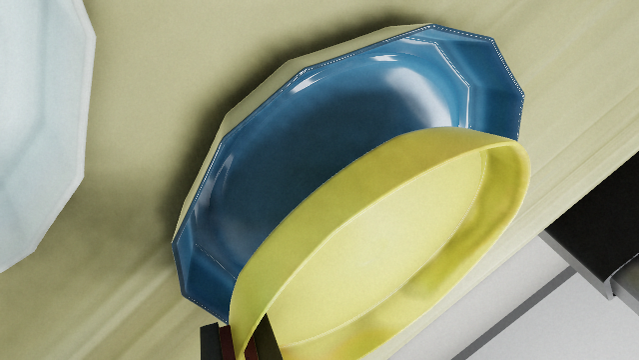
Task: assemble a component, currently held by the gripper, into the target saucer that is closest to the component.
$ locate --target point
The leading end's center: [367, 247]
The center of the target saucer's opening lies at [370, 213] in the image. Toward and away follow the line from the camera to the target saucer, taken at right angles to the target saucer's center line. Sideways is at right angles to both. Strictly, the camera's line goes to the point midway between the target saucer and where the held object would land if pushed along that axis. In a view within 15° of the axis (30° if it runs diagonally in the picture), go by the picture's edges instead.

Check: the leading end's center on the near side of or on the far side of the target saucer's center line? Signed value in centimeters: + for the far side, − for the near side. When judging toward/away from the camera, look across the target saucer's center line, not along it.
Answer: -0.6
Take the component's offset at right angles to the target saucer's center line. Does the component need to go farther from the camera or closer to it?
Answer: Farther from the camera, by 6 mm.
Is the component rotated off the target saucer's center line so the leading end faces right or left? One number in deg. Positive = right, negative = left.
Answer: -4
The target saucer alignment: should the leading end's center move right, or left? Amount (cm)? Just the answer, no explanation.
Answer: right, 0.8 cm
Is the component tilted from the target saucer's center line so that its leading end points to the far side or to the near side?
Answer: near side
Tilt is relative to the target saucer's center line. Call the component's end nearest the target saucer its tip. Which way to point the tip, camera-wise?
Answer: Away from the camera.
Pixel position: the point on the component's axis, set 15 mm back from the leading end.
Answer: [395, 282]
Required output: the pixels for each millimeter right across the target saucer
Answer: 2.7
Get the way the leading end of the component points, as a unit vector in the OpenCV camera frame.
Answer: [-0.52, -0.64, 0.57]
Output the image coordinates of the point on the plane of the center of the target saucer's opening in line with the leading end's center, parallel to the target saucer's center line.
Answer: [347, 219]
